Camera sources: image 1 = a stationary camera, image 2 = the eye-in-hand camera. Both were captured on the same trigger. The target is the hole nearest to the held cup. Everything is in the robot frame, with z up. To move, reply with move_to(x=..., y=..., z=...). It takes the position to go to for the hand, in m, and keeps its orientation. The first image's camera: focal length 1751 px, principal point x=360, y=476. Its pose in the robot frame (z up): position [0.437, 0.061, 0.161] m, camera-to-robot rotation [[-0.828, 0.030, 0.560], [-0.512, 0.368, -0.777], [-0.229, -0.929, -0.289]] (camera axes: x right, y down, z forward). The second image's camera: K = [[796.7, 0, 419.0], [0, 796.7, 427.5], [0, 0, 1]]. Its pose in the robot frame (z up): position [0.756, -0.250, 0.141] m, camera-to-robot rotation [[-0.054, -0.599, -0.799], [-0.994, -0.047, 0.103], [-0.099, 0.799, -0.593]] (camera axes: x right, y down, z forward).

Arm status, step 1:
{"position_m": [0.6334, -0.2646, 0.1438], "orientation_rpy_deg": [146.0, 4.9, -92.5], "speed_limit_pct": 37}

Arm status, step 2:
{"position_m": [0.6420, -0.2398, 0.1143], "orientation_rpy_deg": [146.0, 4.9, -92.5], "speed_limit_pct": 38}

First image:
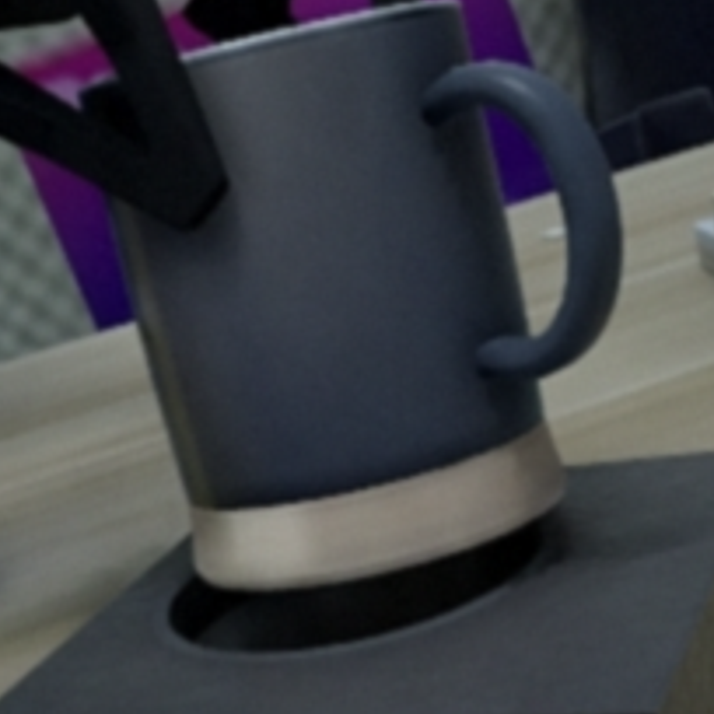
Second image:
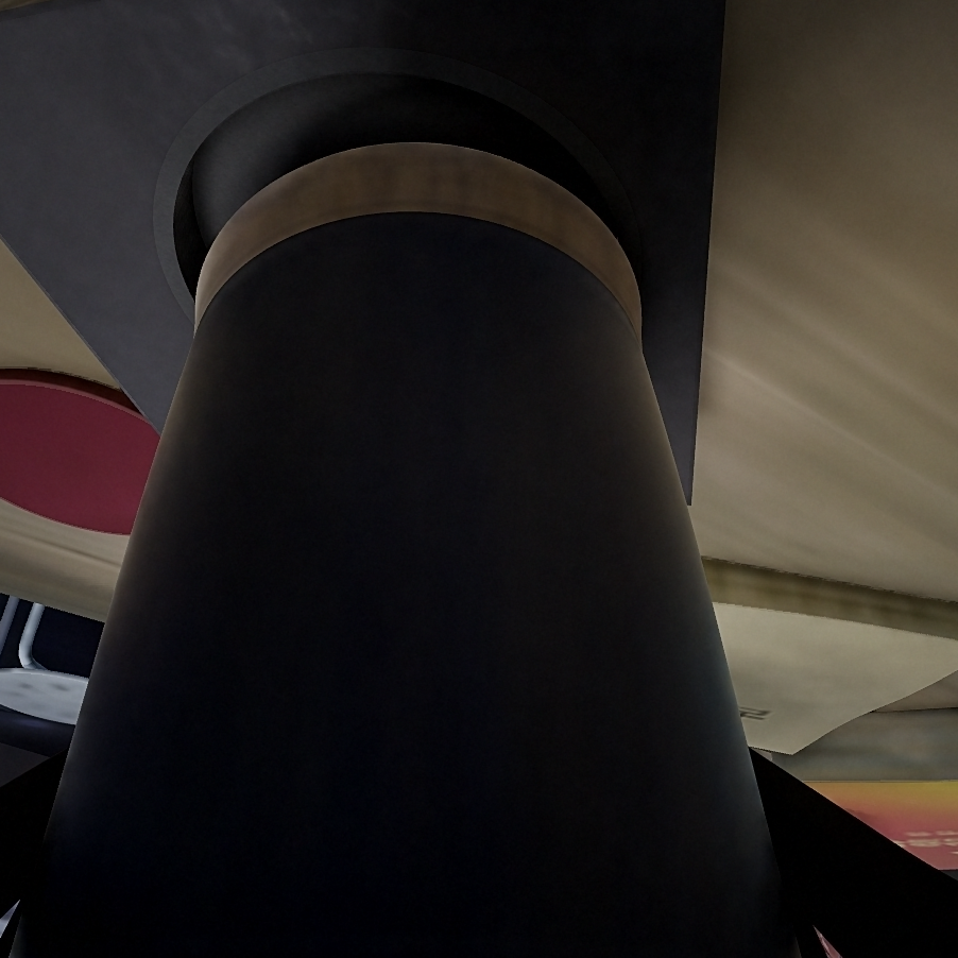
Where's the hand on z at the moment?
0.1143
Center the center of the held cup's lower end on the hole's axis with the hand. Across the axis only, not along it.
move_to(x=0.6485, y=-0.2351, z=0.1143)
